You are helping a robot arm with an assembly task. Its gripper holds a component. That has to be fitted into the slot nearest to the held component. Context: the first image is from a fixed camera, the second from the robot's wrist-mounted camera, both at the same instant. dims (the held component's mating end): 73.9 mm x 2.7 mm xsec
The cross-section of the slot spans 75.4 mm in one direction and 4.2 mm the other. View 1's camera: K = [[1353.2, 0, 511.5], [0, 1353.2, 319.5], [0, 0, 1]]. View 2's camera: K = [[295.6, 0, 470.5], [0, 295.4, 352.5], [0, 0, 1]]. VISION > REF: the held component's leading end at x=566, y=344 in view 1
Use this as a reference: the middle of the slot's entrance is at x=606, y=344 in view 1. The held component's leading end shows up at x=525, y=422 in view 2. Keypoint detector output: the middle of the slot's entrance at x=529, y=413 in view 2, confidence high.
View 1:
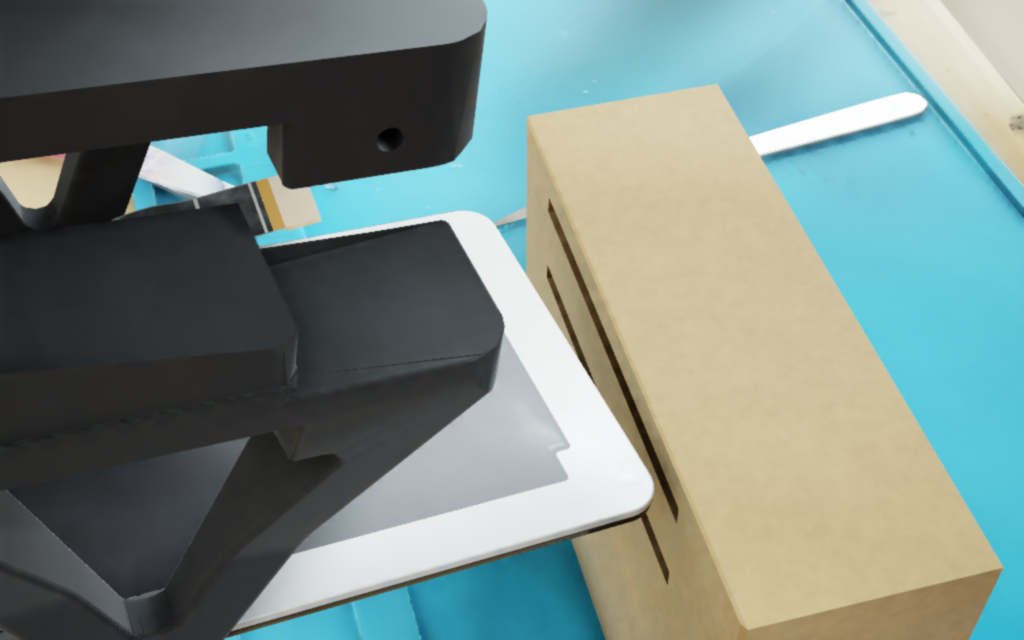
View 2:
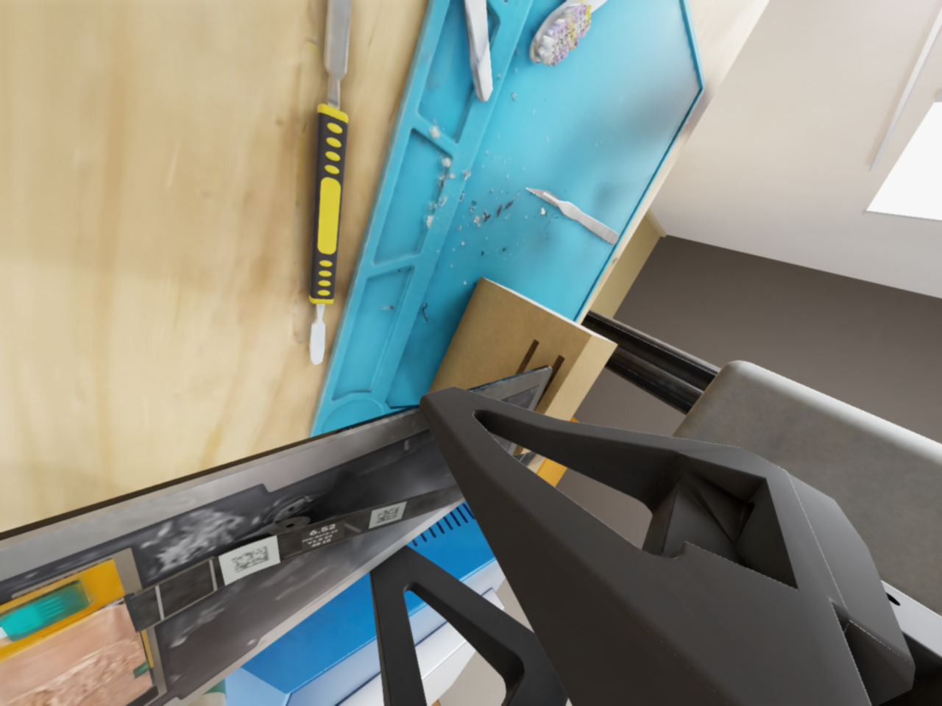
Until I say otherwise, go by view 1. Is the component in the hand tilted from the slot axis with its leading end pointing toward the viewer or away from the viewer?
away

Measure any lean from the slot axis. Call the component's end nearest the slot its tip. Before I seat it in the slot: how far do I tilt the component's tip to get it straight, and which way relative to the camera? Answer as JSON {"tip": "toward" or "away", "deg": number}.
{"tip": "toward", "deg": 12}

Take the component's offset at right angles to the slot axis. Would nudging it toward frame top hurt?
Yes

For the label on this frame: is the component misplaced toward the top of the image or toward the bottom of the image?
Top

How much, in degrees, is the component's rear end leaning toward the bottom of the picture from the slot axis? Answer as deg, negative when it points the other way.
1

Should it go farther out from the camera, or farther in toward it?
Farther out from the camera, 5.1 mm.

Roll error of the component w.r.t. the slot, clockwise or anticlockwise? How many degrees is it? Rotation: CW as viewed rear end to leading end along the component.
anticlockwise, 1°

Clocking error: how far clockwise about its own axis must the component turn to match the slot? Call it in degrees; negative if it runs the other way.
1
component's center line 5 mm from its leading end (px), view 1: x=540, y=350
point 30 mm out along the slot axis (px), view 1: x=440, y=377
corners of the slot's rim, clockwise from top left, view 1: x=548, y=195, x=679, y=508, x=676, y=524, x=548, y=211
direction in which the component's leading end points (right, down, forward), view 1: [0.91, -0.20, 0.37]
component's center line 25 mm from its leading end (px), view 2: x=499, y=437
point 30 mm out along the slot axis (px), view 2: x=497, y=416
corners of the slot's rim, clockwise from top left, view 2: x=559, y=354, x=565, y=358, x=502, y=465, x=497, y=460
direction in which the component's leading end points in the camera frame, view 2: [0.64, -0.10, 0.76]
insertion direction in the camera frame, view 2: [0.68, 0.10, 0.72]
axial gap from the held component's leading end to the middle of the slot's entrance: 8.1 mm
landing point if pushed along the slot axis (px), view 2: x=533, y=421
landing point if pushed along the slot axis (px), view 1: x=611, y=335
